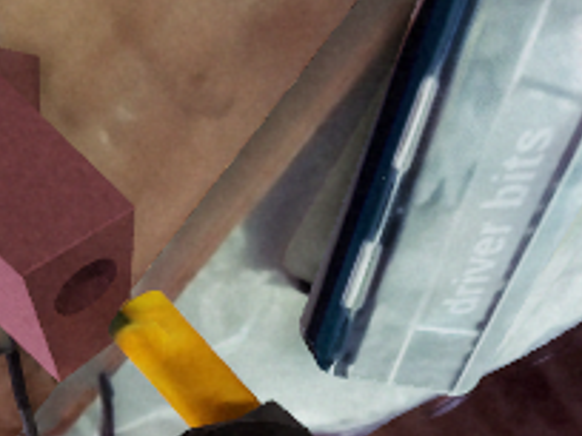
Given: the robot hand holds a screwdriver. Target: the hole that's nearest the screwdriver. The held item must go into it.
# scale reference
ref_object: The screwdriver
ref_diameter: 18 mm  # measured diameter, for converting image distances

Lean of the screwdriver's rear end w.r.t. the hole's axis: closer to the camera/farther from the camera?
Closer
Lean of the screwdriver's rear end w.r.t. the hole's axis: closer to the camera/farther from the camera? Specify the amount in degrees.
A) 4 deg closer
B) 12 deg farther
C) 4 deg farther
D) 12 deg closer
A
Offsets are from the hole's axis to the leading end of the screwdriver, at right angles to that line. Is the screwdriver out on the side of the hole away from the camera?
Yes
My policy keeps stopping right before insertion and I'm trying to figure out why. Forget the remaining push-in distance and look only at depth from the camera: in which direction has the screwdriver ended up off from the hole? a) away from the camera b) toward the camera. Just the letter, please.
a
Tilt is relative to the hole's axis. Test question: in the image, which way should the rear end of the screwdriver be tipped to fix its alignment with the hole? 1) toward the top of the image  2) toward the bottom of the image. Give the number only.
1
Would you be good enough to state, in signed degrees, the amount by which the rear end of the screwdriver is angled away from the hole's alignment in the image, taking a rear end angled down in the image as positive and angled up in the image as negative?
+4°
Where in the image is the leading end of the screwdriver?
[124, 301]
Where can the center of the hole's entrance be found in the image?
[87, 287]
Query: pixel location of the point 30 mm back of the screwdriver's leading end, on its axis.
[198, 384]
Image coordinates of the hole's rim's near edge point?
[73, 274]
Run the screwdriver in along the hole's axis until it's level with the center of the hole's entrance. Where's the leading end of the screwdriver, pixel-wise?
[108, 285]
